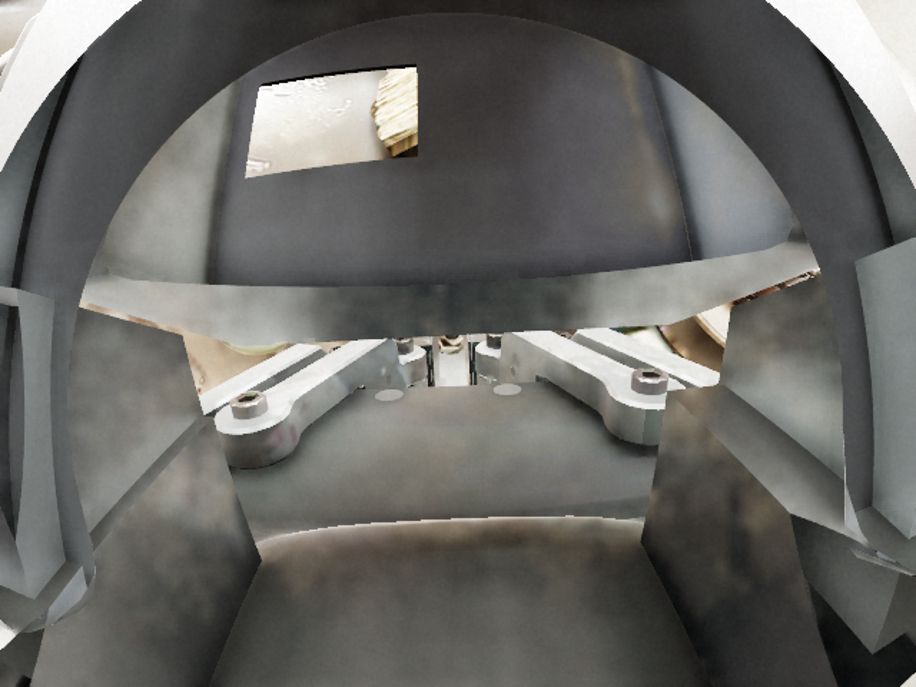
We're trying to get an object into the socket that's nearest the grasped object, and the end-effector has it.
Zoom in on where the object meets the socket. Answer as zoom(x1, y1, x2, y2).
zoom(360, 270, 510, 420)
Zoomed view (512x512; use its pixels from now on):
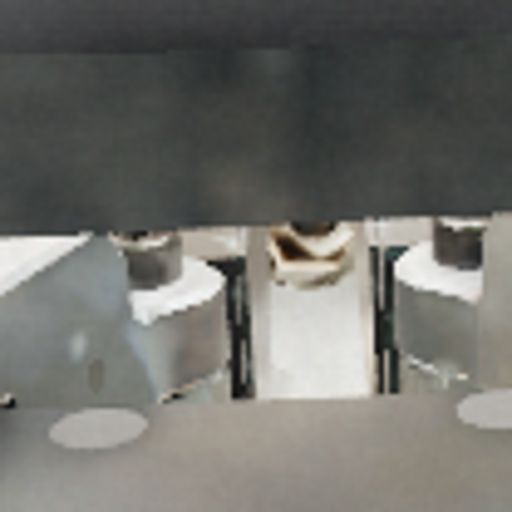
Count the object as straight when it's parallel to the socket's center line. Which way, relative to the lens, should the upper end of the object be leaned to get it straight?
Away from the lens
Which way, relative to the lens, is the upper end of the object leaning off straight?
Toward the lens
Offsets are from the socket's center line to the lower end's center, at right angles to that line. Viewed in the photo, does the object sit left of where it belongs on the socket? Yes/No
Yes
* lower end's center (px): (306, 226)
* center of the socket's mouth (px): (324, 310)
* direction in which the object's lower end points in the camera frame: [-0.09, 0.13, 0.99]
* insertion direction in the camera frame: [-0.12, 0.40, 0.91]
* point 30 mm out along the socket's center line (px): (358, 204)
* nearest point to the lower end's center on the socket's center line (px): (346, 241)
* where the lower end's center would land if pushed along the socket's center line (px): (288, 296)
